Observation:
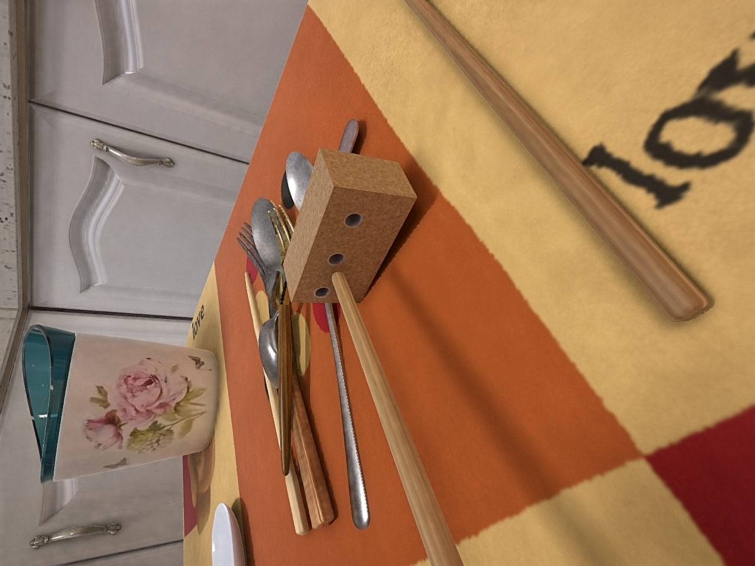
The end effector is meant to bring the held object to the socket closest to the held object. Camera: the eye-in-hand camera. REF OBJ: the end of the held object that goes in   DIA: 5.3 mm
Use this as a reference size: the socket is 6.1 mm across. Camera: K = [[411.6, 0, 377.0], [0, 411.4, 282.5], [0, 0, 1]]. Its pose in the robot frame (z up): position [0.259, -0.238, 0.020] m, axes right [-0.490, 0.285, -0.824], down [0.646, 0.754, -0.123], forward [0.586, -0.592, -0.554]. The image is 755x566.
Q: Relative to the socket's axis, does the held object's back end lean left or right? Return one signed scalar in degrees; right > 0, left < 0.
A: 2
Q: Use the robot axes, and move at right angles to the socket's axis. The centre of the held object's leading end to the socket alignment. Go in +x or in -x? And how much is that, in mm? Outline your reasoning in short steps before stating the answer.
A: Move right ≈ 1.6 mm, along [-0.61, 0.00, -0.79]
Move away from the camera ≈ -3.5 mm, along [0.79, 0.00, -0.61]
x: 1.6 × -0.61 + -3.5 × 0.79 = -3.7 mm
Final answer: 3.7 mm -x
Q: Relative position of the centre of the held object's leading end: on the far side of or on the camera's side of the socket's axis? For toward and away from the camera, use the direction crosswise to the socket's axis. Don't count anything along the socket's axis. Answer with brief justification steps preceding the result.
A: Leading end at (337, 275), socket at (336, 259)
Gap along the axis ≈ 5.6 mm
Pushed straight in, it lands at (334, 265)
Its miss has a component of 5.6 px away from the camera
Scale that way ≈ 1.62 px/mm
Offset = 5.6 / 1.62 = 3.5 mm
Final answer: Far side
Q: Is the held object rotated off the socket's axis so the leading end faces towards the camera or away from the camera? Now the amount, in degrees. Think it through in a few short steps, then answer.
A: If it were straight, the held object would be seen about 51° from end-on
It's seen about 40° from end-on
Its back end leans 51 - 40 = 11° towards the camera, so its leading end points away from the camera
Final answer: 11° away
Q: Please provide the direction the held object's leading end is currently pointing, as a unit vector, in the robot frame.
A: [0.18, -0.98, -0.09]
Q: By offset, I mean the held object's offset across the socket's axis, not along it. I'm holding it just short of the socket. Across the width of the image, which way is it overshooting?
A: To the left.
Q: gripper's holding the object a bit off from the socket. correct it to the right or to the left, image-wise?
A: to the right
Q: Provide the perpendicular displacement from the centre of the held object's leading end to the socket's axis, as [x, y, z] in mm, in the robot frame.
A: [-3.7, 0.0, 0.8]
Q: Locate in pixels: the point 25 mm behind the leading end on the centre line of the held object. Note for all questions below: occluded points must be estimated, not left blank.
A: (353, 317)
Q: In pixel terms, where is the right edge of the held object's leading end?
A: (343, 273)
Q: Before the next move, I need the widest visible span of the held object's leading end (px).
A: 13
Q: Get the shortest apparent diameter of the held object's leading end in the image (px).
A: 10
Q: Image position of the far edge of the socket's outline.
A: (337, 264)
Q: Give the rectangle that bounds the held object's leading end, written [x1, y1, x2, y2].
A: [331, 270, 343, 281]
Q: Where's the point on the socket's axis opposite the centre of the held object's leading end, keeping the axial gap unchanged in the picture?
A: (339, 269)
